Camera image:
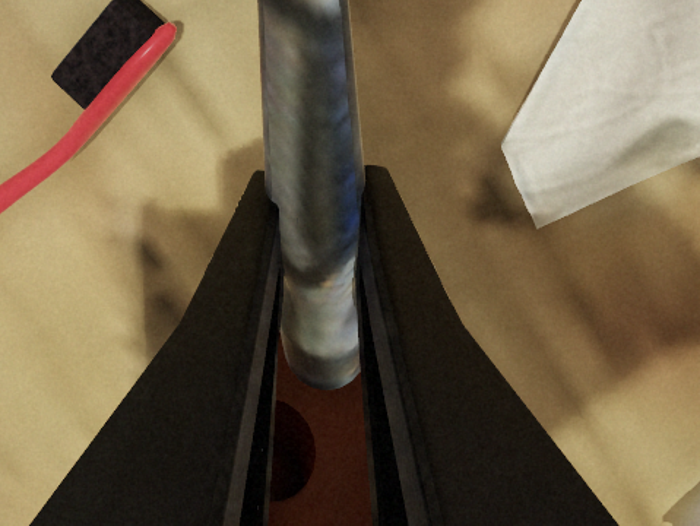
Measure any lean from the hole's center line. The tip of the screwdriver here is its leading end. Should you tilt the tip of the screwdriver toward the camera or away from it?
toward

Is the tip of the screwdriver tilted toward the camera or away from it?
away

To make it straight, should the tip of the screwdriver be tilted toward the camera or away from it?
The tip should be tilted 16° toward the camera.

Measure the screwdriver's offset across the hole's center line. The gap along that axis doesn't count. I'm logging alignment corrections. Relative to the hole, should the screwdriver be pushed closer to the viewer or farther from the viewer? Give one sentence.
It should be pushed closer to the viewer.

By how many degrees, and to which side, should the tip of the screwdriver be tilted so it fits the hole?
10° to the left

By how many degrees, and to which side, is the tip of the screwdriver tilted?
10° to the right

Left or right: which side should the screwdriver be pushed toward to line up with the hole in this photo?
left
